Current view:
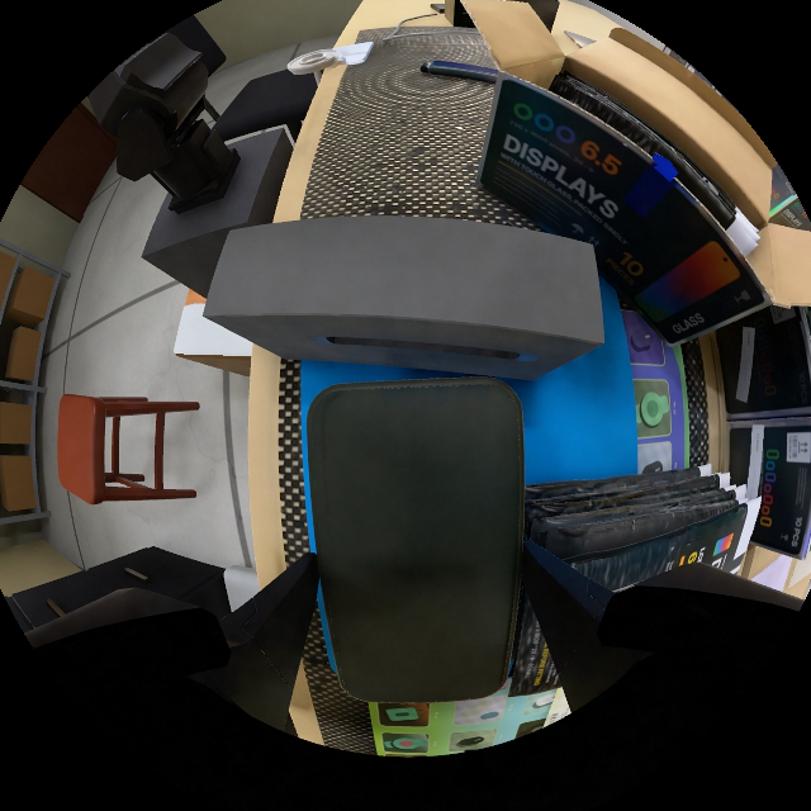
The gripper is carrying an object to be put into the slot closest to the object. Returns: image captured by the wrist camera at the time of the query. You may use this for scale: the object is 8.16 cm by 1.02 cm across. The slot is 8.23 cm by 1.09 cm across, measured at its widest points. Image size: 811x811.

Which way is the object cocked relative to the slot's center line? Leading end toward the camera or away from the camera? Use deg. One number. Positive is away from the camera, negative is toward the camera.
-1
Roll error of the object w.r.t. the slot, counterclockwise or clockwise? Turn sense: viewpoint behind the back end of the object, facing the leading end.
Clockwise
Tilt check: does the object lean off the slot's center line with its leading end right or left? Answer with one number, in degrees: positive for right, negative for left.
-8
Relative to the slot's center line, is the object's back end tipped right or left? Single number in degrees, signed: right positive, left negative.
8
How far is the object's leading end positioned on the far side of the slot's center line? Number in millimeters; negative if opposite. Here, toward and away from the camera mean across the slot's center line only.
-11
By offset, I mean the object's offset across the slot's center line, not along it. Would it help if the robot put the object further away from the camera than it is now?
Yes
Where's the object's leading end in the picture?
(412, 380)
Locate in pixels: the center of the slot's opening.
(422, 346)
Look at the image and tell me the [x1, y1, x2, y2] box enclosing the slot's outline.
[327, 337, 520, 358]
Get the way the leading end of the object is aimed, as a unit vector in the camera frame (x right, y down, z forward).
[-0.04, -1.00, 0.06]
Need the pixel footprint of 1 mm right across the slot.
2.4
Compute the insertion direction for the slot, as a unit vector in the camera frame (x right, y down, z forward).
[0.10, -0.99, 0.08]
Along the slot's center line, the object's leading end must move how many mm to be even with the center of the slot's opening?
16 mm
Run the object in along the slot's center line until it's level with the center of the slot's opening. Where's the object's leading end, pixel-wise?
(416, 338)
